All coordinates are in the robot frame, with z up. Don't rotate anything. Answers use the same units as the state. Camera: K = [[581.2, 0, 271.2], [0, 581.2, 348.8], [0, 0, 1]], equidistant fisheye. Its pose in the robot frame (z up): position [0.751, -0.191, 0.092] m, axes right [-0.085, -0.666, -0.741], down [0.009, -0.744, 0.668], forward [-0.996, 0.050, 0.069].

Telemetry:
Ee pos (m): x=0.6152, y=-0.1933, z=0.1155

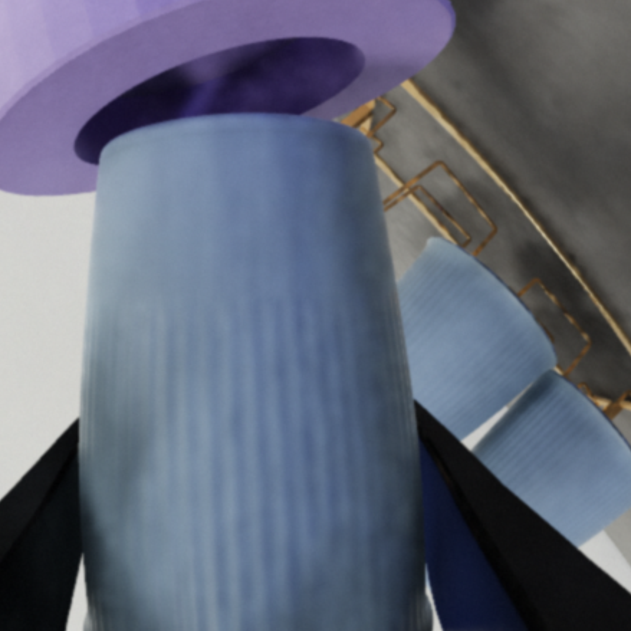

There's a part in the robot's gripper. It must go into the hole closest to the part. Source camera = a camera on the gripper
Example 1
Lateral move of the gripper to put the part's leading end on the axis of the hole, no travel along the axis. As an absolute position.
x=0.6195, y=-0.1938, z=0.1159
